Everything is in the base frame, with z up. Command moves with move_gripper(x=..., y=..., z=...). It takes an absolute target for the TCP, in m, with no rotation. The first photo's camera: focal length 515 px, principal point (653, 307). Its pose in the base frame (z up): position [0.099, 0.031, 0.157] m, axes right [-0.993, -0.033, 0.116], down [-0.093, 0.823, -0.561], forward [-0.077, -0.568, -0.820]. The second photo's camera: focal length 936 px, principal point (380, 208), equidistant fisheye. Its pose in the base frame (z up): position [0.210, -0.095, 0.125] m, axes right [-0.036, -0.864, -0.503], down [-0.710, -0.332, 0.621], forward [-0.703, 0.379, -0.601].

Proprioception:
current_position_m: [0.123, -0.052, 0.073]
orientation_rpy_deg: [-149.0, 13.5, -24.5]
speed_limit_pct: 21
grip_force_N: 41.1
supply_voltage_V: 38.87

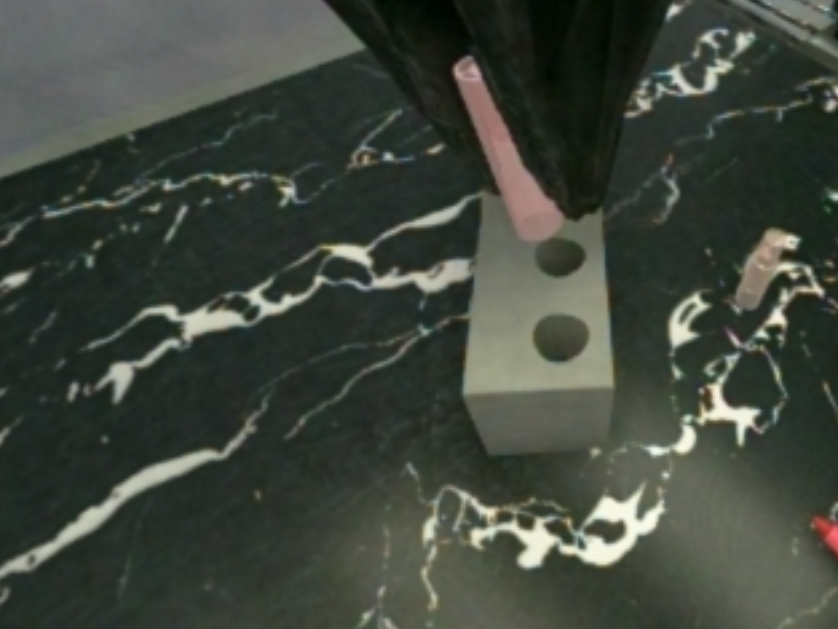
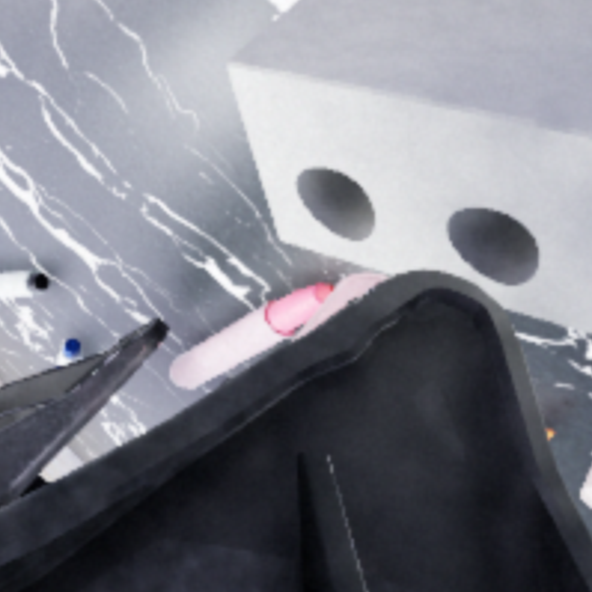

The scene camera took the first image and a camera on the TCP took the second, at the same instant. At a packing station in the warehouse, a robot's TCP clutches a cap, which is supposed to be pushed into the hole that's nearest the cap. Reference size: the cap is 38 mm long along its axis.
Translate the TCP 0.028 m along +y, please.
move_gripper(x=0.123, y=-0.024, z=0.073)
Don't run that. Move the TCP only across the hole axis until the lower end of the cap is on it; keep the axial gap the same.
move_gripper(x=0.120, y=-0.059, z=0.073)
